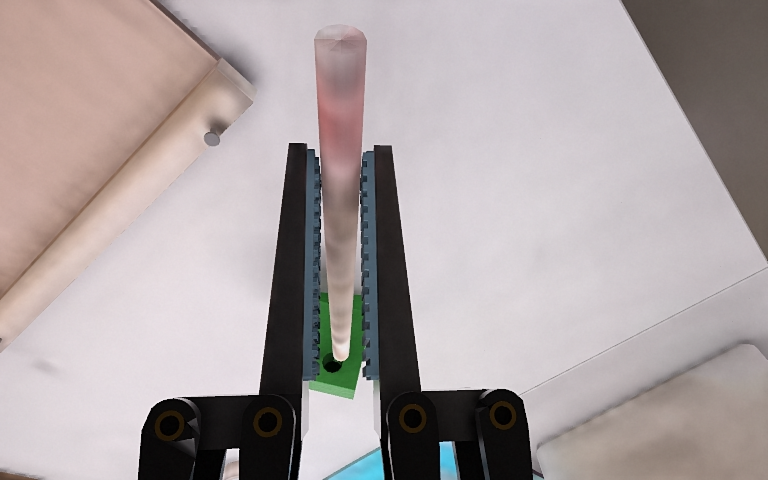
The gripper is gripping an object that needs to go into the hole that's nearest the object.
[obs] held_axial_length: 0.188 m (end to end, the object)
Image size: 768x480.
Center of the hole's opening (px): (332, 362)
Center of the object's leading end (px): (341, 353)
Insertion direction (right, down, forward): [-0.09, 0.45, 0.89]
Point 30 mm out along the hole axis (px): (332, 348)
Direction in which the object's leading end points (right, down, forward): [-0.07, 0.55, 0.83]

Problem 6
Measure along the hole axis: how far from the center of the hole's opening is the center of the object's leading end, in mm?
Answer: Hard to tell when looking along the axis: roughly 0 to 16 mm. A look from the side would settle it.
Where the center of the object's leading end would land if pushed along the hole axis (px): (340, 356)

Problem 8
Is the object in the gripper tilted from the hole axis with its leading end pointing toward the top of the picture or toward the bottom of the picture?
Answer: Down

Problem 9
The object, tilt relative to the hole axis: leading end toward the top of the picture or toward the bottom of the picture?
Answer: Down

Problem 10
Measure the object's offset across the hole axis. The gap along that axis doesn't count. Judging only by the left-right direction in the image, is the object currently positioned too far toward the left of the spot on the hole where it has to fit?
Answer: No

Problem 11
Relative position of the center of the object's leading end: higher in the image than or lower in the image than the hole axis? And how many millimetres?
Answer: Higher, 3 mm

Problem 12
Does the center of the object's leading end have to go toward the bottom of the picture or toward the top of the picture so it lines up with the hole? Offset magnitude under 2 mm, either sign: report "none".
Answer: Down

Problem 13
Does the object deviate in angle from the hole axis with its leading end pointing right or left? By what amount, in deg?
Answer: Right, 1°
